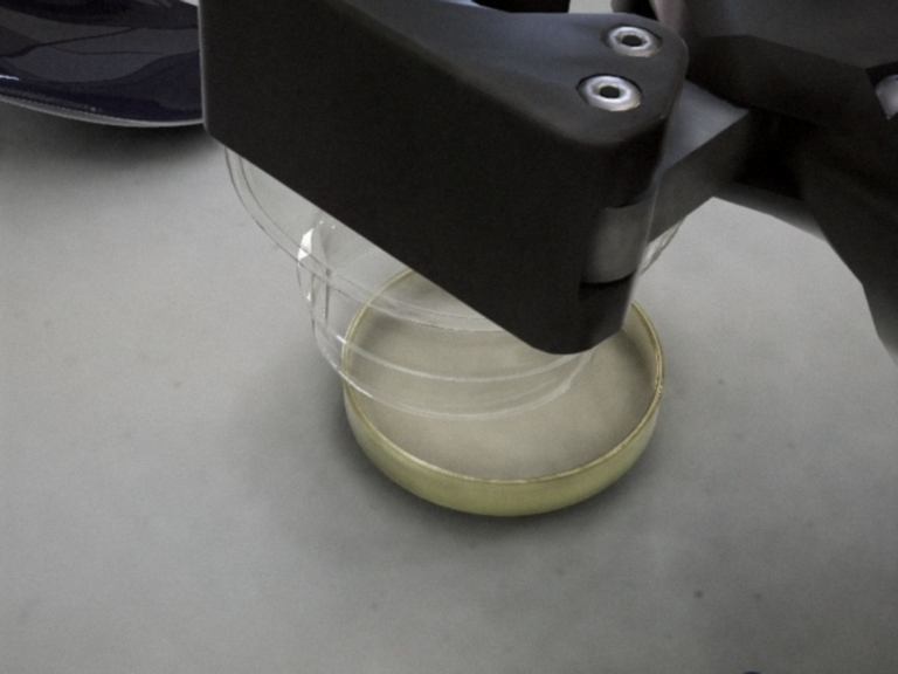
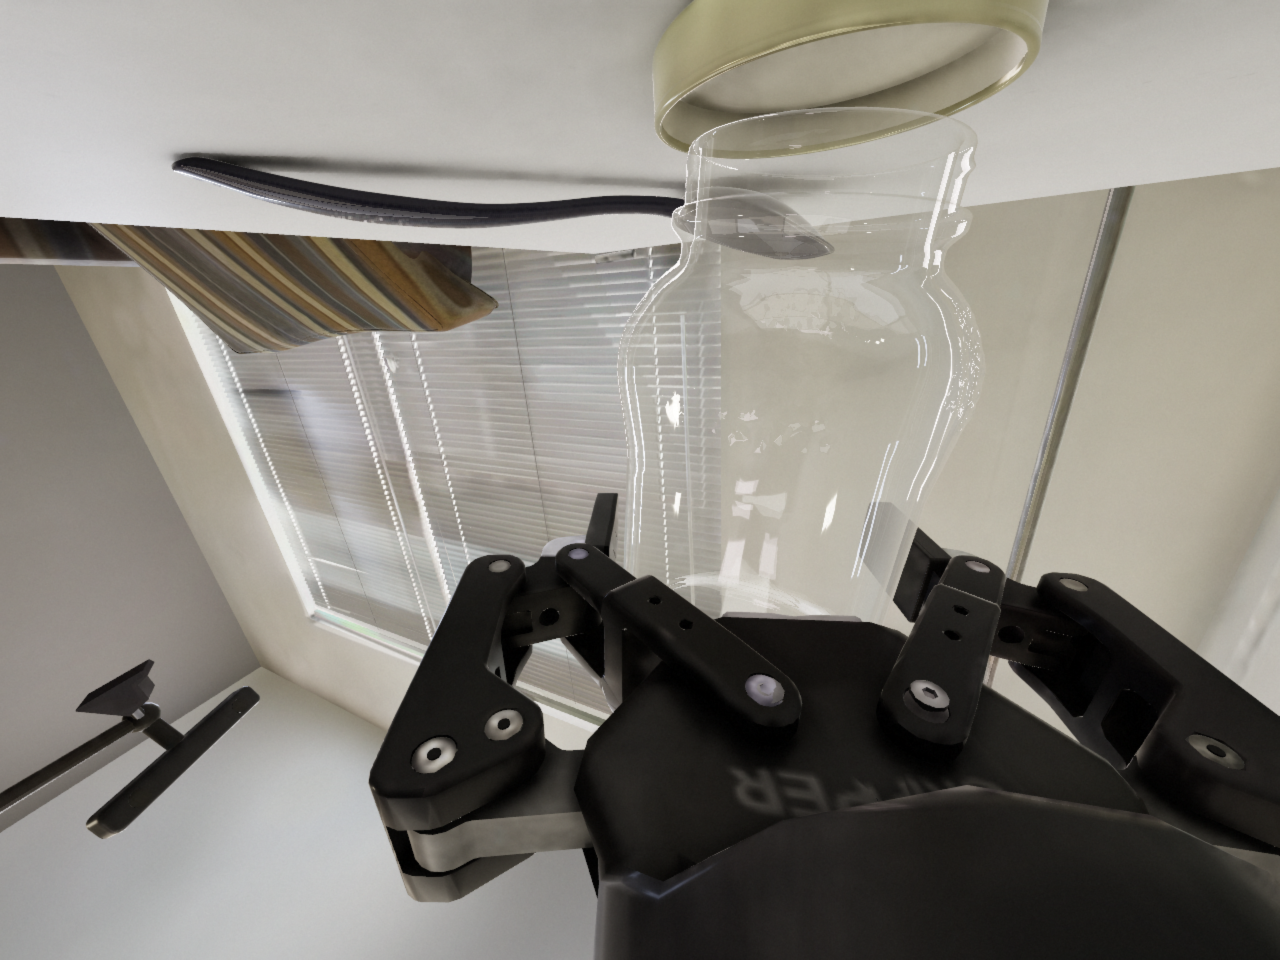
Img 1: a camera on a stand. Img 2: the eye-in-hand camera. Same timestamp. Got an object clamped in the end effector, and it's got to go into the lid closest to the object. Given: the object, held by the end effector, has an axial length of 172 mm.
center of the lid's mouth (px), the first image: x=502, y=355
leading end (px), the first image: x=455, y=322
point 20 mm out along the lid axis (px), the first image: x=505, y=285
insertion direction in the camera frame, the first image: [0.00, 0.69, 0.73]
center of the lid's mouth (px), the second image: x=821, y=111
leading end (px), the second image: x=821, y=149
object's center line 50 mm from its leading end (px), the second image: x=782, y=376
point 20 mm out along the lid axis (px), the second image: x=814, y=226
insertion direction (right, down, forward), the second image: [-0.07, -0.92, -0.38]
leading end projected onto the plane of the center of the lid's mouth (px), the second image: x=822, y=127
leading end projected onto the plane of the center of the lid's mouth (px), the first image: x=455, y=336
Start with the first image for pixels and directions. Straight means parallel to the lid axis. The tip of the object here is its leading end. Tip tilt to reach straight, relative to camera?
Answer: 6° away from the camera.
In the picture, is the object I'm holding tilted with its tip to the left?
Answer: Yes
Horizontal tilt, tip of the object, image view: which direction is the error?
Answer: Left
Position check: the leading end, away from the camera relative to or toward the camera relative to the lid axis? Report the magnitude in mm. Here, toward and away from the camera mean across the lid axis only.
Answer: away, 5 mm
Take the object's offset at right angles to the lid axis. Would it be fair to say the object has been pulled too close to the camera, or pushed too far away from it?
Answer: pushed
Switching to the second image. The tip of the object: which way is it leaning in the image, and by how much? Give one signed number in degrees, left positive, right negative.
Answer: -7°
